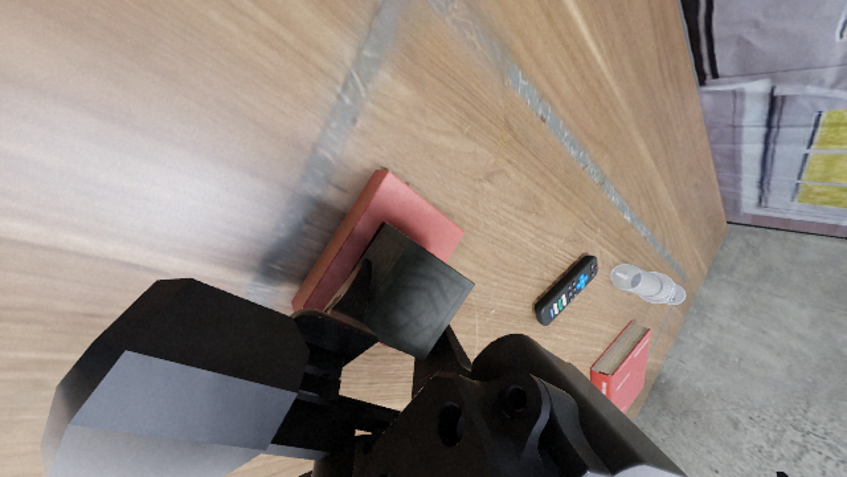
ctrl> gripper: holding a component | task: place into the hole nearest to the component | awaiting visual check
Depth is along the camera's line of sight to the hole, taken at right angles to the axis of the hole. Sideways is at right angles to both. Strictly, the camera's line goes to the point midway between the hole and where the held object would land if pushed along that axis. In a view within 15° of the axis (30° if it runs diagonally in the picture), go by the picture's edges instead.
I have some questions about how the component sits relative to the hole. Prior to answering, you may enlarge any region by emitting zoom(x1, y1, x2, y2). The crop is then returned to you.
zoom(290, 180, 490, 380)
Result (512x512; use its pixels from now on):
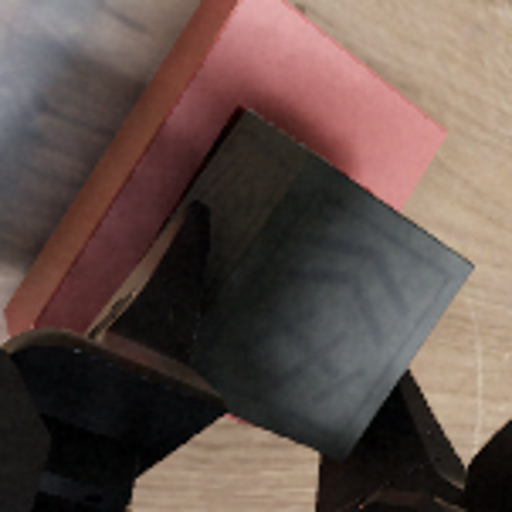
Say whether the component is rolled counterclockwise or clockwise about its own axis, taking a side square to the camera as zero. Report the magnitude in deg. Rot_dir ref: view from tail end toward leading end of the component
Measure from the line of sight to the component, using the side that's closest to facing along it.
Counterclockwise, 18°
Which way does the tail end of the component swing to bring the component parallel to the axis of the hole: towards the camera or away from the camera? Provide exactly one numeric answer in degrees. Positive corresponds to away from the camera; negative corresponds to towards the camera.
7
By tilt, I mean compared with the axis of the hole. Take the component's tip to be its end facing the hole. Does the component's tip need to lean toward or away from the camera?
It needs to lean toward the camera.
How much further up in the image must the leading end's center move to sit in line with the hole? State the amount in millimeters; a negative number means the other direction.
-1
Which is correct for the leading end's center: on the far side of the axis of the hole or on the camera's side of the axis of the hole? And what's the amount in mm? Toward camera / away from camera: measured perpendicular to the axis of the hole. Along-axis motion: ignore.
Camera's side, 4 mm
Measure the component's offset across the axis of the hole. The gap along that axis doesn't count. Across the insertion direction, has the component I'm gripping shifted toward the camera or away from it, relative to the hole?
It has shifted toward the camera.
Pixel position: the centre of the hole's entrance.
(257, 236)
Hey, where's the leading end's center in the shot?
(262, 236)
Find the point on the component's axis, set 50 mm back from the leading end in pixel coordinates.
(326, 315)
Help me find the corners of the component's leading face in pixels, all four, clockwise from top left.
(246, 107), (380, 200), (276, 351), (127, 277)
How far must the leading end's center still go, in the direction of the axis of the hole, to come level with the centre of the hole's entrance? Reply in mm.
8 mm
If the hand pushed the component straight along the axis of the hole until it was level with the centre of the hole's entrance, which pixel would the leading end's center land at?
(252, 227)
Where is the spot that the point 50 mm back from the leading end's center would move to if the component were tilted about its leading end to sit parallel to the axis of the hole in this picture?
(353, 317)
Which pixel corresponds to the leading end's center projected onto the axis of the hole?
(268, 246)
